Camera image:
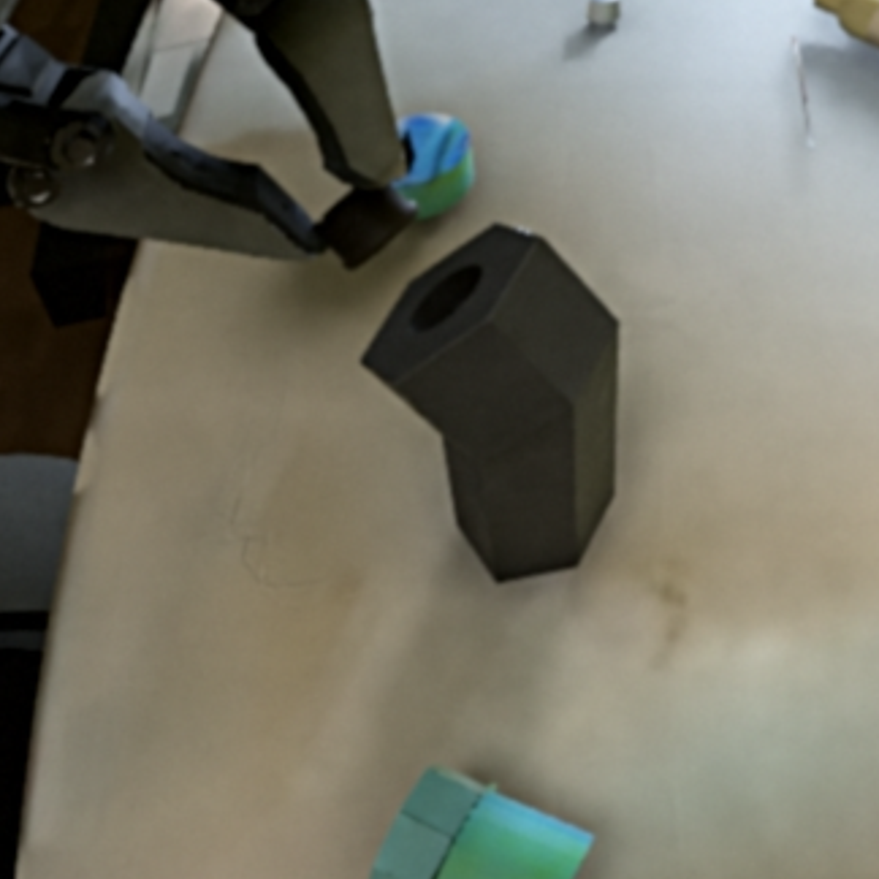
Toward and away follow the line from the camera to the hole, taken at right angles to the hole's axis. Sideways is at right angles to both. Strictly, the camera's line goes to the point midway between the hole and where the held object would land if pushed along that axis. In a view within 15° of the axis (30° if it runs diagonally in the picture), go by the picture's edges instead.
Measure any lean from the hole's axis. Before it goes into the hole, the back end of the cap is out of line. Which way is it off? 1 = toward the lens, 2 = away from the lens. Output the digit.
2
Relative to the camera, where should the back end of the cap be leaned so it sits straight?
Toward the camera
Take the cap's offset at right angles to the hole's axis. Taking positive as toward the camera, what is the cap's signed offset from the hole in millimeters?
+3.4 mm
